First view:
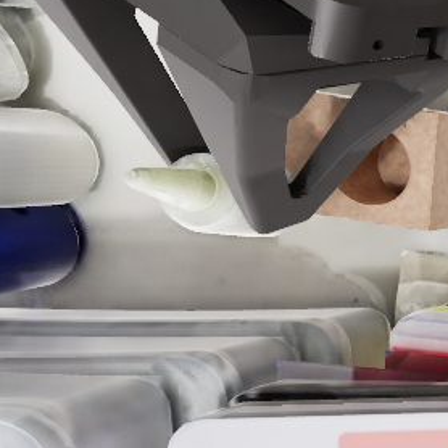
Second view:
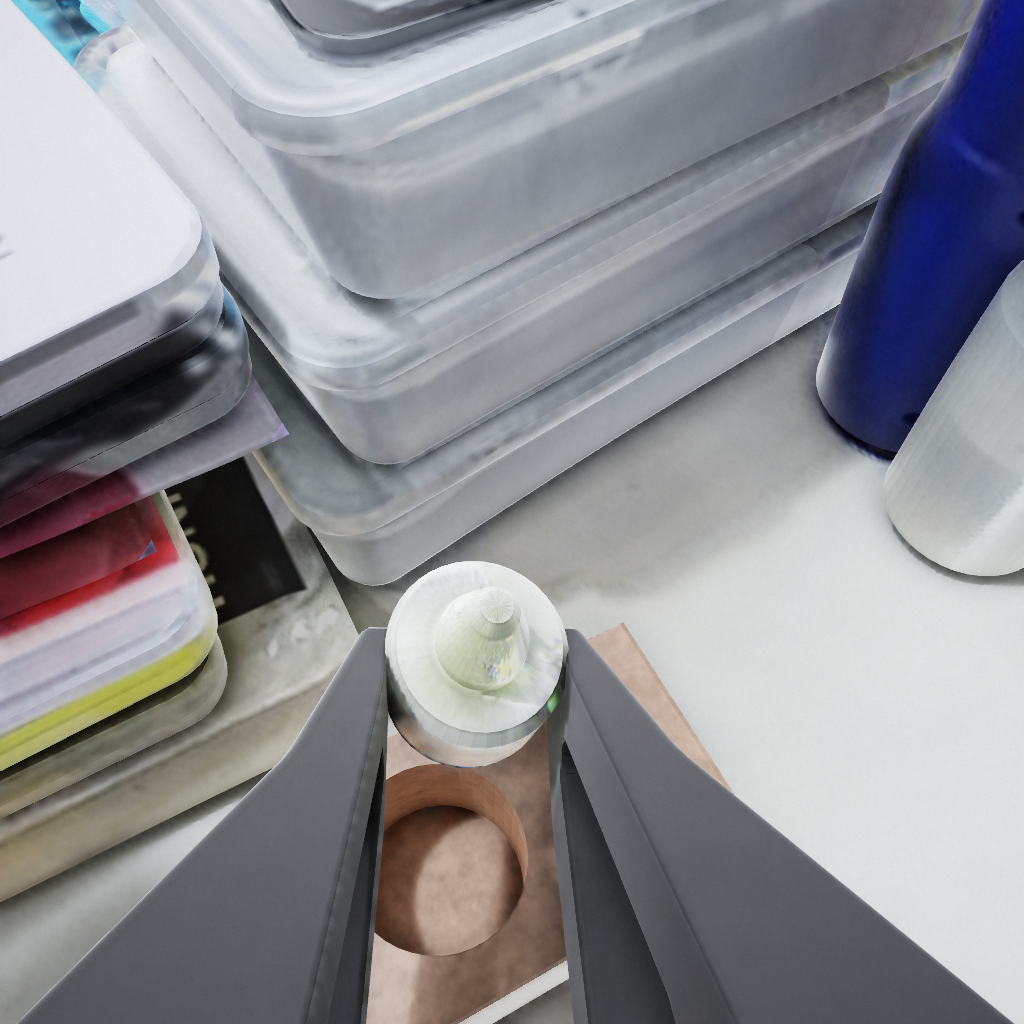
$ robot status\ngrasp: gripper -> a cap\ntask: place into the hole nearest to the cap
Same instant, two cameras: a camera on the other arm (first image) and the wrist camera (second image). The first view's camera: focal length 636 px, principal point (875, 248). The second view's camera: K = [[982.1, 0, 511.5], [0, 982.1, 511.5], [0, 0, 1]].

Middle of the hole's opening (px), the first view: (369, 164)
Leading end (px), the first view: (267, 200)
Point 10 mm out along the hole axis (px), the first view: (347, 164)
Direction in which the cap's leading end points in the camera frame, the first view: [-0.07, 0.06, 1.00]
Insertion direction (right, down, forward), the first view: [-0.05, -0.13, 0.99]
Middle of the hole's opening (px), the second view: (435, 855)
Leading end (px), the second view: (463, 685)
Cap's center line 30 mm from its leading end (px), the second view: (482, 625)
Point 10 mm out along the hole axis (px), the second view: (432, 839)
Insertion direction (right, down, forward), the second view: [-0.02, 0.53, 0.85]
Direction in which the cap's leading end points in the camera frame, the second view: [-0.11, 0.38, 0.92]
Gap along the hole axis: 25 mm
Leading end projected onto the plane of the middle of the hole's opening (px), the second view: (467, 744)
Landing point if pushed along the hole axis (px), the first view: (331, 196)

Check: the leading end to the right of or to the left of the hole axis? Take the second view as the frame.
Right

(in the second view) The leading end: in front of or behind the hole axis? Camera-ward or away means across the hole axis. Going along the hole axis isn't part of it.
Behind

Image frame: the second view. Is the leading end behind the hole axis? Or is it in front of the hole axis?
Behind

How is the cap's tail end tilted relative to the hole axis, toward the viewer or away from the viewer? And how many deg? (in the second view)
Toward, 10 degrees

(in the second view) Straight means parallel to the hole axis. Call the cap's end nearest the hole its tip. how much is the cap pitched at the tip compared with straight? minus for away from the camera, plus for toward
-10°

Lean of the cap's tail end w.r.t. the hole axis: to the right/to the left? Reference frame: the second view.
Right

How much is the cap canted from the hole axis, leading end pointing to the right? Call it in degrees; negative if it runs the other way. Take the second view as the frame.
-4

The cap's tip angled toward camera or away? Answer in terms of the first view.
away

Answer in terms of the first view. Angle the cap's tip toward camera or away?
toward
